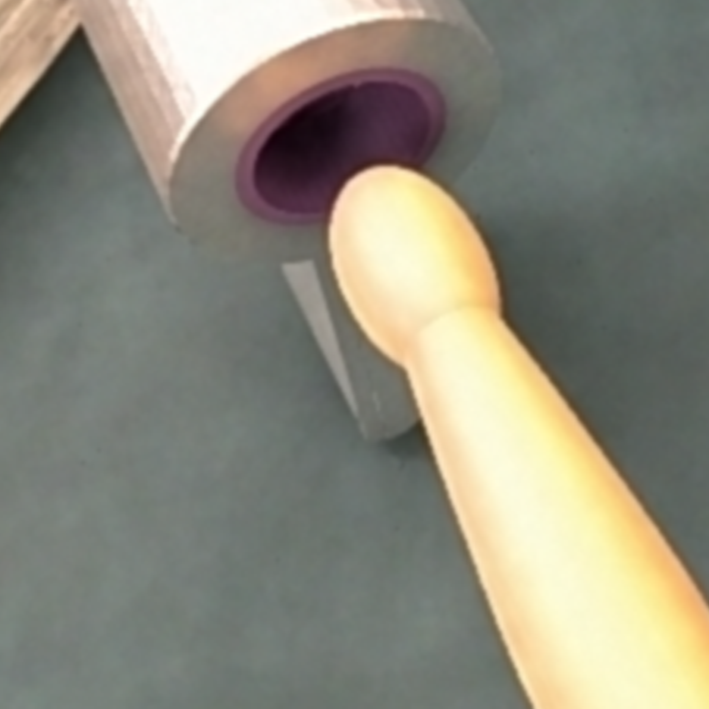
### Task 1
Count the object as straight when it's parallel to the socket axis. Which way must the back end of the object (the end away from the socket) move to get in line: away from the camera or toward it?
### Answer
Away from the camera
